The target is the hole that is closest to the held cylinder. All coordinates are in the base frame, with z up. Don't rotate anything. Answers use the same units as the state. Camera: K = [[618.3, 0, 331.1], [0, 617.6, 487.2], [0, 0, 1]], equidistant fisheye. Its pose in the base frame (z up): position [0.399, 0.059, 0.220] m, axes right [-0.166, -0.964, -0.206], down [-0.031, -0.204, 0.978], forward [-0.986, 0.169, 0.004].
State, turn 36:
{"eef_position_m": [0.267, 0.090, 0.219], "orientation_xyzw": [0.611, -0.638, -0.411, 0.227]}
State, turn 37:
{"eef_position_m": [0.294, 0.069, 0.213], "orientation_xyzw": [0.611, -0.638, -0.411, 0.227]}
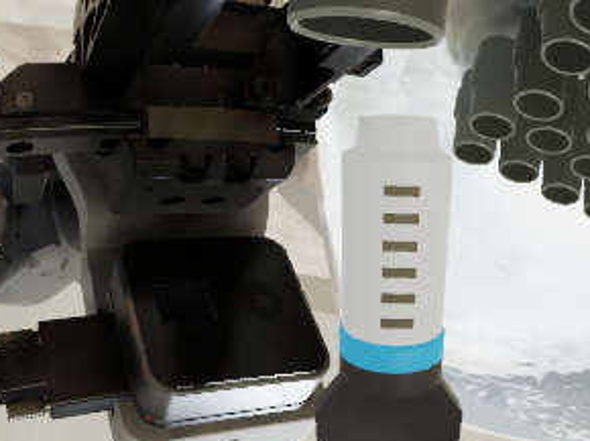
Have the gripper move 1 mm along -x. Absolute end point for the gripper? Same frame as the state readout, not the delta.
[0.293, 0.069, 0.213]
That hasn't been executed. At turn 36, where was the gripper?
[0.267, 0.090, 0.219]
